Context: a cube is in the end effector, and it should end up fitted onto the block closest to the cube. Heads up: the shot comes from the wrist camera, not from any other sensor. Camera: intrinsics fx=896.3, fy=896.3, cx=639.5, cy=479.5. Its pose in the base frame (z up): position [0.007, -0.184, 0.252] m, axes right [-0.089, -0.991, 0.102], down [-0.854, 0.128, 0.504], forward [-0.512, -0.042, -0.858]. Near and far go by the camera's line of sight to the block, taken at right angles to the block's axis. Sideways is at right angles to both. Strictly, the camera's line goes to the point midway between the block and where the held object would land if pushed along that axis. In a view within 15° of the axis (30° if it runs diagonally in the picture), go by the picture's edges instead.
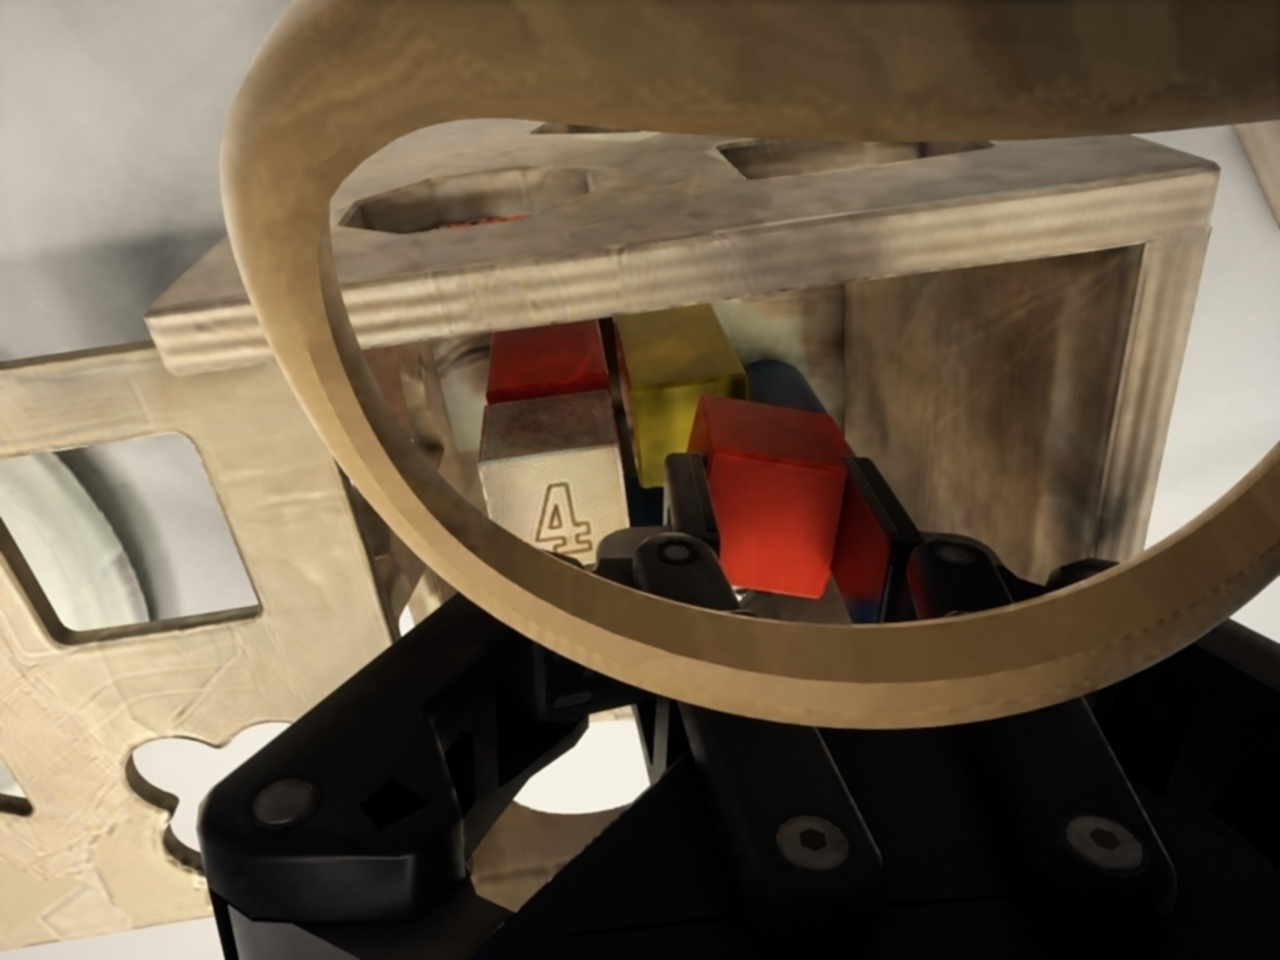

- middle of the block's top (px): (693, 434)
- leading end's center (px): (750, 463)
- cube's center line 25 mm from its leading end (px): (767, 523)
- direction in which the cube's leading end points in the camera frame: [-0.02, -0.46, 0.89]

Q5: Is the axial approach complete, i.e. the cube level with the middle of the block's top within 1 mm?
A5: no
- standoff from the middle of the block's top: 25.5 mm
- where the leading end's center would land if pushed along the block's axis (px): (728, 411)
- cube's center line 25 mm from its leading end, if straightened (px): (777, 528)

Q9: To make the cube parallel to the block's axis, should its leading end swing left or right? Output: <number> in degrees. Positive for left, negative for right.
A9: 4

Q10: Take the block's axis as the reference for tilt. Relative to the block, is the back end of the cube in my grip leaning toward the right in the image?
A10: No

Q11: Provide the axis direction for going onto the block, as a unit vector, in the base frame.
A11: [0.00, 0.00, -1.00]

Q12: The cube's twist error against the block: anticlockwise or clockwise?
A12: The twist error is clockwise.

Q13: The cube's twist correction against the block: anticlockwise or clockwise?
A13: The twist correction is anticlockwise.

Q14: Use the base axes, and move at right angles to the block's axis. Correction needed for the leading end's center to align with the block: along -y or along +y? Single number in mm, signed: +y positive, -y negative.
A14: 8.8

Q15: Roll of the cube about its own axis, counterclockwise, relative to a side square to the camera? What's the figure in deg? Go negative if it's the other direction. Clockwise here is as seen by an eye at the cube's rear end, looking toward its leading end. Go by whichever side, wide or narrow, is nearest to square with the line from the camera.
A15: -28

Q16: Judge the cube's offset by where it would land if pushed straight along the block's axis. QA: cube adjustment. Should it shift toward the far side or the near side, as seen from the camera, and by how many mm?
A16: Far side, 2.4 mm

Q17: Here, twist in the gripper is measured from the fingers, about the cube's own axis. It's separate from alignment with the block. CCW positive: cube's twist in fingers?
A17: -9°

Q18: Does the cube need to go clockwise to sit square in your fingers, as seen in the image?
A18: No

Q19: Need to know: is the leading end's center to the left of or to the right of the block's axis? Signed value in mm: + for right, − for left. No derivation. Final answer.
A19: 9.8

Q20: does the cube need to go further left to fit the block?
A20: yes

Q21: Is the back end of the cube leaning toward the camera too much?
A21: Yes

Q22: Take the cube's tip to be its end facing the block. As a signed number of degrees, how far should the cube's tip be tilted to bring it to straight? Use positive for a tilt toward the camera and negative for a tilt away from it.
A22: +4°
